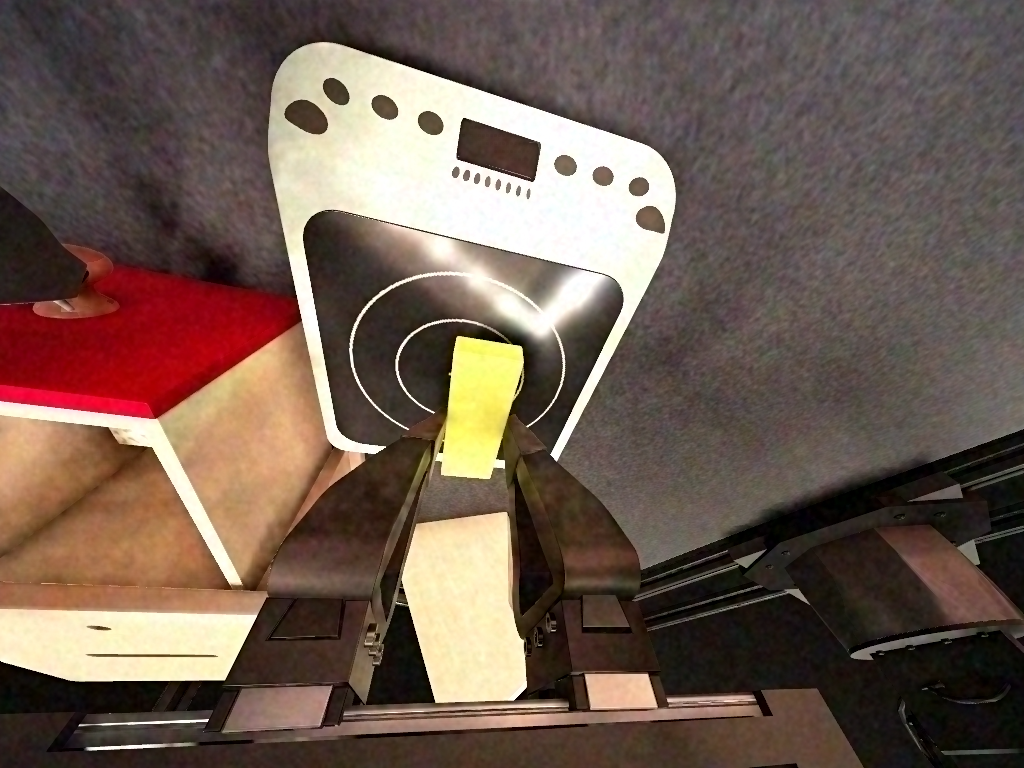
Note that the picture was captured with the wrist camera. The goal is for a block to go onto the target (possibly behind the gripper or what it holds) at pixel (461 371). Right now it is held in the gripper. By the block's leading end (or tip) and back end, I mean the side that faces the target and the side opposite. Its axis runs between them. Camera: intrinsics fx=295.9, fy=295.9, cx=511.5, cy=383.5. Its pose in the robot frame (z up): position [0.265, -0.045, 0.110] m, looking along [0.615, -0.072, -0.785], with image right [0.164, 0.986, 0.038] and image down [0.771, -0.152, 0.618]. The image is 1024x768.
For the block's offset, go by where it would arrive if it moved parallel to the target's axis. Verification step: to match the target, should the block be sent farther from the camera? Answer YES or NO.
NO
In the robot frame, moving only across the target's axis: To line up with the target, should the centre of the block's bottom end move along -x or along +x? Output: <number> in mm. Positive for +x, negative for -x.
-13
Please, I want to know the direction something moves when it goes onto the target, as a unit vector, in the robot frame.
[0.00, 0.00, -1.00]
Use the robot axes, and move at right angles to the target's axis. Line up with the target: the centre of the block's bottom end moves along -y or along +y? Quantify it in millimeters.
-y, 5 mm
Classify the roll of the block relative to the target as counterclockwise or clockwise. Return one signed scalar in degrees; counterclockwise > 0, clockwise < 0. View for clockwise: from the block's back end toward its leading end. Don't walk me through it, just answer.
1
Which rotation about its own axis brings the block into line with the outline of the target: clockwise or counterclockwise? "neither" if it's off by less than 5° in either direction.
neither
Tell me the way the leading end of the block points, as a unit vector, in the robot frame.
[-0.03, 0.01, -1.00]
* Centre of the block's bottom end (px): (476, 410)
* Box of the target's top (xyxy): [267, 143, 665, 473]
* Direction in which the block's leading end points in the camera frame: [-0.04, -0.64, 0.77]
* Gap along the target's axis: 15 mm
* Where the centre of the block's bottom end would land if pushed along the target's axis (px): (478, 390)
